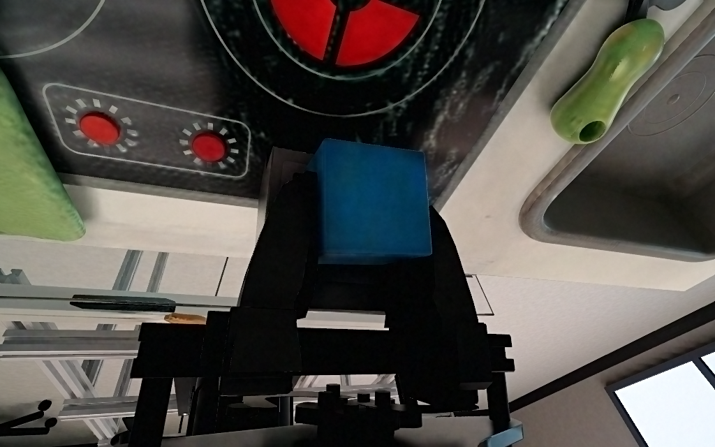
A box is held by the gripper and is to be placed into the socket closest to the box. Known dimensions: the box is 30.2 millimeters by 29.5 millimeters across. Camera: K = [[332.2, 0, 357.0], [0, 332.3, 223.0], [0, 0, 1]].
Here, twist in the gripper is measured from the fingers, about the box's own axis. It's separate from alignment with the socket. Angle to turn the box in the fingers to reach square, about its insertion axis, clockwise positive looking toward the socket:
+5°
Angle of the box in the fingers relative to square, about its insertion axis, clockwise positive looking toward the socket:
-5°
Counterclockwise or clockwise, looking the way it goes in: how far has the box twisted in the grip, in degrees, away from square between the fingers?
counterclockwise, 5 degrees
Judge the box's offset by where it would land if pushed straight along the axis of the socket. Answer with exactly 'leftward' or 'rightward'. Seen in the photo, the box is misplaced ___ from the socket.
rightward
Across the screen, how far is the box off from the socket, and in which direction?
1.6 mm to the right
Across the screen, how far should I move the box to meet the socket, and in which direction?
1.6 mm to the left
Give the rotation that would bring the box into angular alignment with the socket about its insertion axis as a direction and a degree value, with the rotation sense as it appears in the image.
clockwise 4 deg
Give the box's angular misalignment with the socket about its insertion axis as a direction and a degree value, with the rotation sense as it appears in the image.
anticlockwise 4 deg
